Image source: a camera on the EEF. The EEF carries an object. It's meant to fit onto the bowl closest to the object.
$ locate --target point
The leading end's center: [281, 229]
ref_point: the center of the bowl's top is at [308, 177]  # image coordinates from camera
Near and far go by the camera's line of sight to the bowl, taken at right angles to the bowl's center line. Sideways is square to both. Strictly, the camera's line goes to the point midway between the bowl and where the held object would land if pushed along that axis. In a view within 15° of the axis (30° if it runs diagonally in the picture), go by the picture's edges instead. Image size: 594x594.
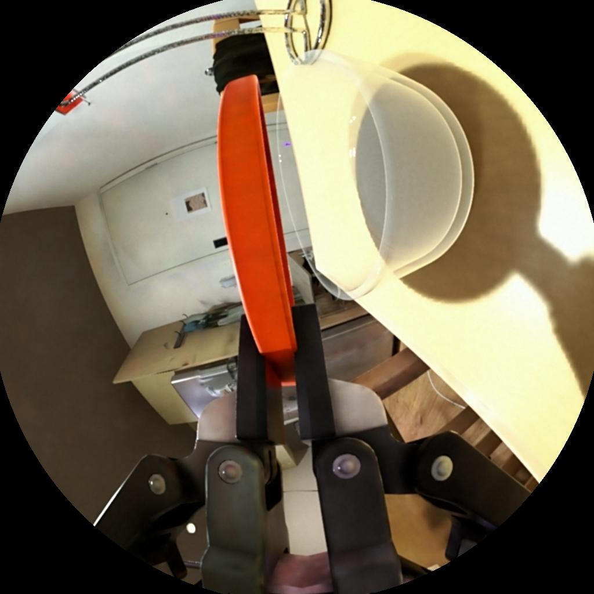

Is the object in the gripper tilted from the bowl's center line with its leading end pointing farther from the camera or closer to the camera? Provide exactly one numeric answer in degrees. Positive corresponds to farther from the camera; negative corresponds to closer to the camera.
-10
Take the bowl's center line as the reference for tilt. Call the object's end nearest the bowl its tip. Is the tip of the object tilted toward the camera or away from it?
toward
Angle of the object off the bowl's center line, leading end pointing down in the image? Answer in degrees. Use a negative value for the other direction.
3
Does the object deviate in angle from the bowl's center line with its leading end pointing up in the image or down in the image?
Down
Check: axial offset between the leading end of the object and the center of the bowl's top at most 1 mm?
No
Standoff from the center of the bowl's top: 23.4 mm
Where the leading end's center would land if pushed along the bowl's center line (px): [321, 220]
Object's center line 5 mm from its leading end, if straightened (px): [272, 231]
